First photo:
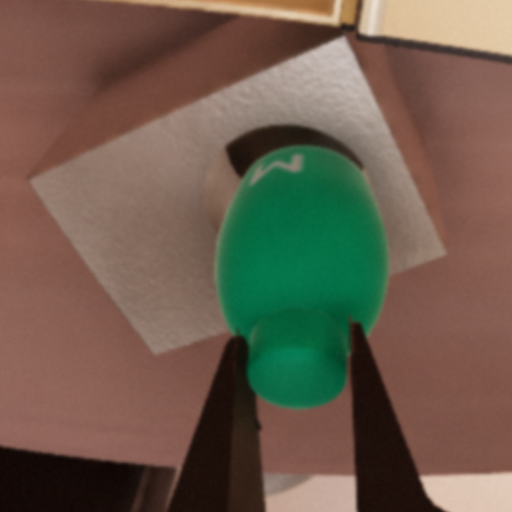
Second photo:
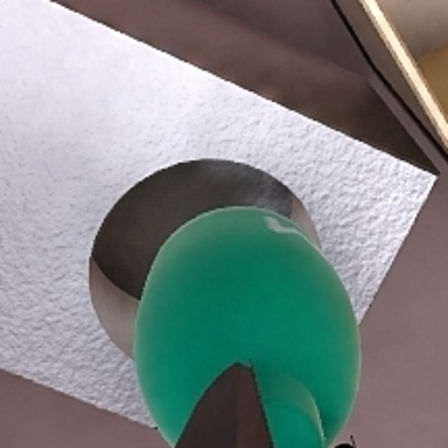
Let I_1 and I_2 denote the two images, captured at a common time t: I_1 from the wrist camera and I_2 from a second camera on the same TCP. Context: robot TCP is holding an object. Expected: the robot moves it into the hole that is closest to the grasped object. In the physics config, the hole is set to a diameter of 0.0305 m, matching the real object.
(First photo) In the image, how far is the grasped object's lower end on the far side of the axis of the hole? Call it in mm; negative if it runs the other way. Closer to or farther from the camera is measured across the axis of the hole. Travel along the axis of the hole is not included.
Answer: -3

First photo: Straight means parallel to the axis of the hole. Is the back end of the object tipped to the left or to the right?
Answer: right

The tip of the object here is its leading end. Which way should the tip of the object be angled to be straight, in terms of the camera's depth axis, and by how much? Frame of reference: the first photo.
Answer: Away from the camera, 5°

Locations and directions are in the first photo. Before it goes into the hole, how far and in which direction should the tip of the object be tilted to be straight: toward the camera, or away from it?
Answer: 5° away from the camera
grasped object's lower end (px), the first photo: (305, 198)
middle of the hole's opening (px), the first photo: (287, 202)
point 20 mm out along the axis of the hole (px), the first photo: (278, 267)
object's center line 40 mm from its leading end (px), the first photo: (296, 376)
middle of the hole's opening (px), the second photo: (206, 271)
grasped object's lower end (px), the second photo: (237, 285)
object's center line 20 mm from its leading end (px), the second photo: (249, 361)
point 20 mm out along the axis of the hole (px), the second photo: (225, 333)
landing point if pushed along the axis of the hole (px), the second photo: (235, 279)
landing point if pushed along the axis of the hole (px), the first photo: (306, 191)
